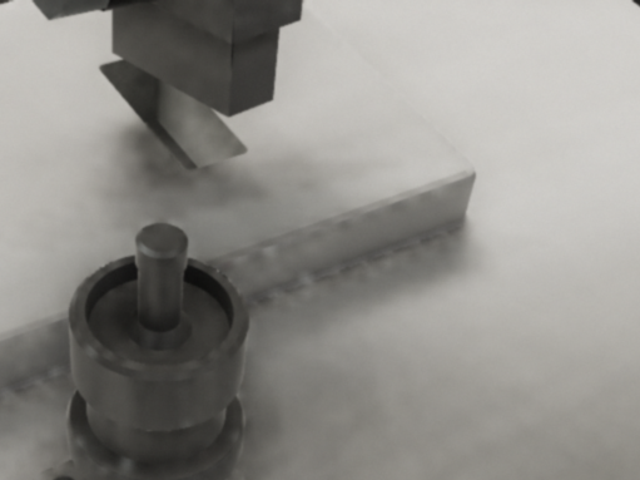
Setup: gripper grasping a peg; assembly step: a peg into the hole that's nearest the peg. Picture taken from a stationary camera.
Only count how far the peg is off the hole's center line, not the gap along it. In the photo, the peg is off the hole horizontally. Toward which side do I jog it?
The left side
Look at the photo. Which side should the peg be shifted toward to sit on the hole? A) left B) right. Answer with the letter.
A
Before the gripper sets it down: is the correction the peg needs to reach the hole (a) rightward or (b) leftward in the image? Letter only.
b
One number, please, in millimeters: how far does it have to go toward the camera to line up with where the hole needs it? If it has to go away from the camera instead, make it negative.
-4.0 mm
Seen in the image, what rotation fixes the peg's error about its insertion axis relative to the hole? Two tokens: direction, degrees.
clockwise 13
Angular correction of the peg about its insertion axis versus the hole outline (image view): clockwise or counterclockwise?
clockwise
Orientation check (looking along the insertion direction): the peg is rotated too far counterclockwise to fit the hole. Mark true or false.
True
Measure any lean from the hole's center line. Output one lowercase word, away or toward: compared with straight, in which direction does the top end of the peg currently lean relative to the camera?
away
